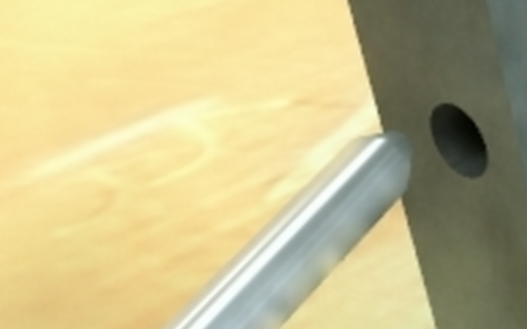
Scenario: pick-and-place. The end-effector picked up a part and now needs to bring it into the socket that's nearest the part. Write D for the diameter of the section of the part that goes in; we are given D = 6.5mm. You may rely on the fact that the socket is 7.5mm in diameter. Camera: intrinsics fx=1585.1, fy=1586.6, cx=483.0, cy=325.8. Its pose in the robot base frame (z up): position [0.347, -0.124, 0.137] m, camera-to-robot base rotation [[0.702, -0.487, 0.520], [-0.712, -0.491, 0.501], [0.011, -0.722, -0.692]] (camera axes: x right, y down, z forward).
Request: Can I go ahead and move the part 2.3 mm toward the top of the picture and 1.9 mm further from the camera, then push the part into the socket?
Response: Not yet. That move goes the wrong way. Swing the part's rear end 11.0 degrees toward the top of the picture and 15.5 degrees further from the camera, pivoting on its leading end. Move the part 2.3 mm toward the bottom of the picture and 1.9 mm further from the camera. Then push it straight in.
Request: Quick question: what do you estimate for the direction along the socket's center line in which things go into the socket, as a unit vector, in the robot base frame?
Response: [1.00, -0.01, 0.00]
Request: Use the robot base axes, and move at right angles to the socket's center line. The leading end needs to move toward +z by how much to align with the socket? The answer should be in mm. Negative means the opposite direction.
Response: -3.0
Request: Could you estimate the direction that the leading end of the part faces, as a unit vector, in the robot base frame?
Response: [0.95, 0.31, -0.06]
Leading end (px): (397, 145)
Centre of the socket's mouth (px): (458, 141)
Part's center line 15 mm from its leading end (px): (307, 238)
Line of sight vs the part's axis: 43.8 degrees
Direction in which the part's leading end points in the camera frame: [0.45, -0.57, 0.69]
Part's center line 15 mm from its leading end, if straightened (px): (263, 222)
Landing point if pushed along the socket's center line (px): (455, 112)
